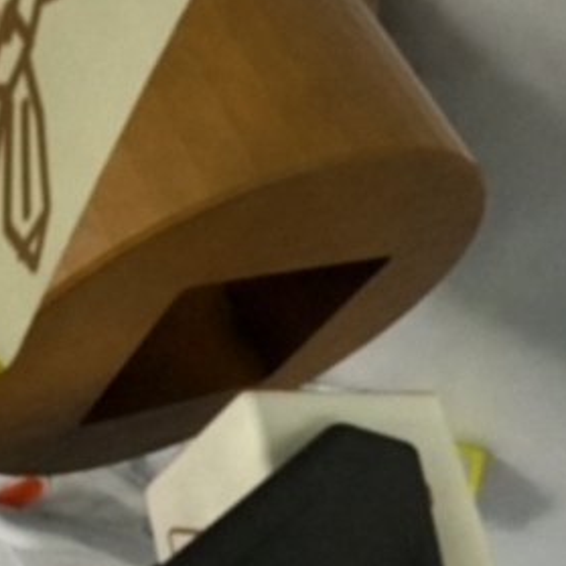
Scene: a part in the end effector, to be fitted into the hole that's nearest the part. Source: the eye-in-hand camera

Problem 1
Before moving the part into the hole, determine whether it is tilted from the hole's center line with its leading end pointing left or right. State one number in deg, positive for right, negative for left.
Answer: 11

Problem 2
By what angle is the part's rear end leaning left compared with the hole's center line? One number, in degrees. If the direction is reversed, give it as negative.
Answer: 11

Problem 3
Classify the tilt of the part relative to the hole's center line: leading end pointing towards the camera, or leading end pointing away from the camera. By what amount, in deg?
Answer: away, 9°

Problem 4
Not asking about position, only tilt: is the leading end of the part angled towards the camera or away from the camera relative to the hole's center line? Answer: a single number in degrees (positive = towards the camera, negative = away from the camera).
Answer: -9

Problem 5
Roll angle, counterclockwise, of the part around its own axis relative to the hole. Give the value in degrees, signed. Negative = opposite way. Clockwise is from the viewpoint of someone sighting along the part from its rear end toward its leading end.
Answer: 1
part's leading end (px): (287, 439)
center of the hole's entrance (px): (233, 343)
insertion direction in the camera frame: [-0.44, -0.83, 0.33]
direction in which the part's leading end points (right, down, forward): [-0.24, -0.84, 0.48]
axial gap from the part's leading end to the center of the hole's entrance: 15.6 mm
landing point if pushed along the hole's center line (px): (236, 341)
